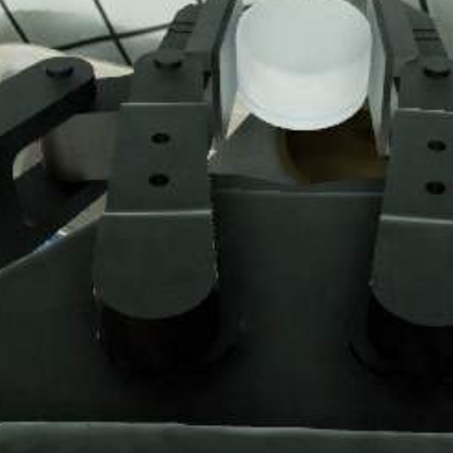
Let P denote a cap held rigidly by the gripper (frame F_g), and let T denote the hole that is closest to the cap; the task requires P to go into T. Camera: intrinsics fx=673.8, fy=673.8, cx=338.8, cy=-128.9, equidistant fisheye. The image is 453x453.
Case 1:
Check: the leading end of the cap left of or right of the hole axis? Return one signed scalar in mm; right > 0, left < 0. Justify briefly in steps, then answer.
Leading end at [302, 83], hole at [350, 149]
Gap along the axis ≈ 15.0 mm
Pushed straight in, it lands at [286, 124]
Its miss has a component of 68.3 px left
Scale that way ≈ 4.04 px/mm
Offset = 68.3 / 4.04 = 16.9 mm
So: -16.9
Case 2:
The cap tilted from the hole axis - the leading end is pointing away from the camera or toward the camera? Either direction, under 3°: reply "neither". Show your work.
Leading end at [302, 83]
10 mm back along its center line: [303, 51]
If it were straight, that would be at [314, 52]
The difference has a component of 2.3 px toward the camera
At about 2.73 px/mm, that's 2.3 / 2.73 = 0.8 mm
Its back end leans asin(0.8 / 10) = 5° that way, so its leading end points away from the camera
So: Away
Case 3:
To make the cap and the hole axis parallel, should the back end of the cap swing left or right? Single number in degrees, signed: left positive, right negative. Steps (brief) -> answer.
Leading end at [302, 83]
10 mm back along its center line: [303, 51]
If it were straight, that would be at [314, 52]
The difference has a component of 10.7 px left
At about 4.42 px/mm, that's 10.7 / 4.42 = 2.4 mm
Its back end leans asin(2.4 / 10) = 14° that way, so its leading end points right
So: -14
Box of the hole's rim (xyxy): [285, 102, 412, 202]
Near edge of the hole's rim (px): [332, 195]
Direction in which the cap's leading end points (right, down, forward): [-0.05, 0.91, 0.42]
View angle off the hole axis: 45°
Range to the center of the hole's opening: 17.1 cm
